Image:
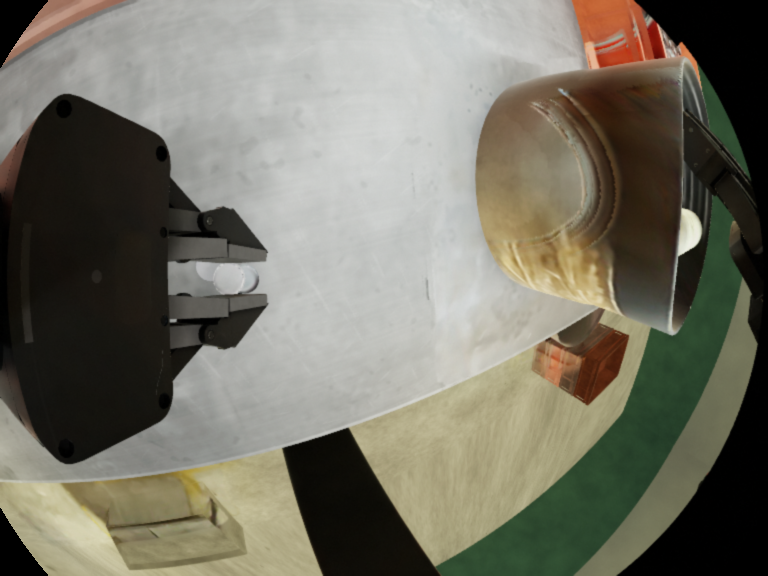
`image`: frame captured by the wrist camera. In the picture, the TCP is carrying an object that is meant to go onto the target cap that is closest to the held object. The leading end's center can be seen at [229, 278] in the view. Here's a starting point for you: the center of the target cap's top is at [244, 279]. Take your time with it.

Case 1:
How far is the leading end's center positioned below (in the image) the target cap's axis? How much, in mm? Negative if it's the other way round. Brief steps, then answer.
Leading end at [229, 278], target cap at [244, 279]
Gap along the axis ≈ 18.0 mm
Pushed straight on, it lands at [231, 271]
Its miss has a component of 9.6 px toward the top of the picture
Scale that way ≈ 1.53 px/mm
Offset = 9.6 / 1.53 = 6.3 mm
So: -6.3
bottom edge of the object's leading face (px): [231, 295]
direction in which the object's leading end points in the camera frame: [-0.28, -0.07, 0.96]
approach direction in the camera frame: [-0.42, -0.28, 0.87]
